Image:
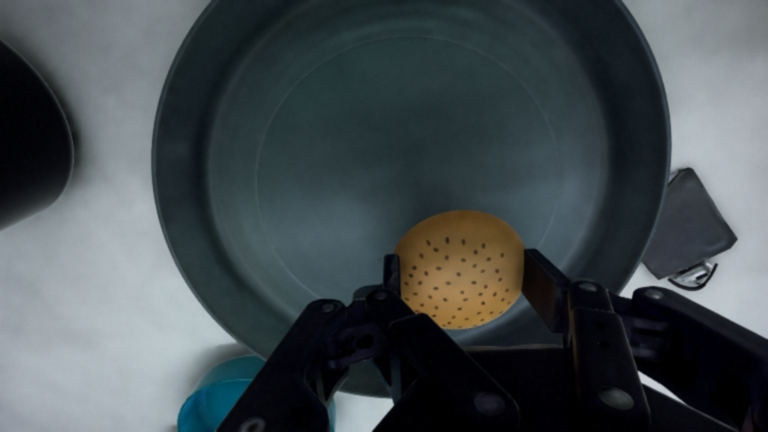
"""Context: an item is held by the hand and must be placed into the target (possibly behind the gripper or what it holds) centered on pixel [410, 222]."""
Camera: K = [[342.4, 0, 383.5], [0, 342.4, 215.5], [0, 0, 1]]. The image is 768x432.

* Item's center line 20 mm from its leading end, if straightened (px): (464, 289)
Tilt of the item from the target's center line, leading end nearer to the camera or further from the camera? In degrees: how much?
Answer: Nearer, 4 deg
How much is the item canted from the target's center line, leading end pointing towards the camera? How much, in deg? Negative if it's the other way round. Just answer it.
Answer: 4
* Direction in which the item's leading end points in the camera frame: [-0.03, -0.45, 0.89]
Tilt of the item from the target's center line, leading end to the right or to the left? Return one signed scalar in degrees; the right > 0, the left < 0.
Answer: 0
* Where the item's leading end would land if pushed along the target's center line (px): (454, 260)
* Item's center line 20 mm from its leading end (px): (465, 291)
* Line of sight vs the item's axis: 37 deg
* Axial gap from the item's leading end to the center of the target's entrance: 5.4 mm
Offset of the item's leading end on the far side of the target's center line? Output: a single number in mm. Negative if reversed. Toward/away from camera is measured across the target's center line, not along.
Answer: 28.1
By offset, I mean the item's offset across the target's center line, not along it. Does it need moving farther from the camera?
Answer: No.
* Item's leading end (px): (456, 266)
